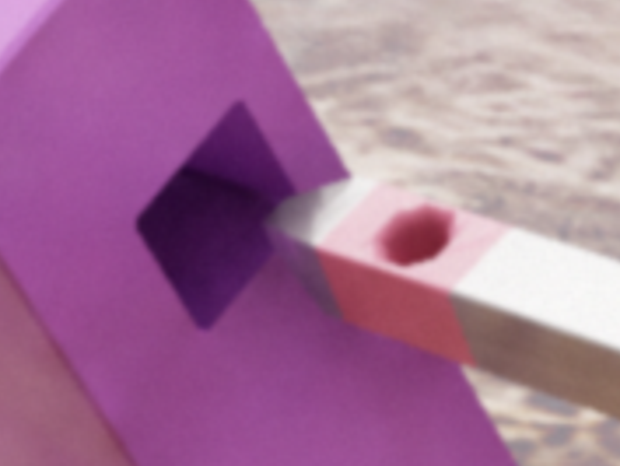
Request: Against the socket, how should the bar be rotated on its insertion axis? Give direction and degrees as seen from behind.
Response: Anticlockwise 7°

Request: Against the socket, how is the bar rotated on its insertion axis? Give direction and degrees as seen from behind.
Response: Clockwise 7°

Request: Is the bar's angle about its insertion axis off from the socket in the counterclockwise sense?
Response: No.

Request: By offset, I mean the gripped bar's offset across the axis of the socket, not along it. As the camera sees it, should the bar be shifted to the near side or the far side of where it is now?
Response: the near side

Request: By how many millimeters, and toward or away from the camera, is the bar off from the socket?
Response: 5.1 mm away from the camera.

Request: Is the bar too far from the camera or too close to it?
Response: Too far from the camera, by 5.1 mm.
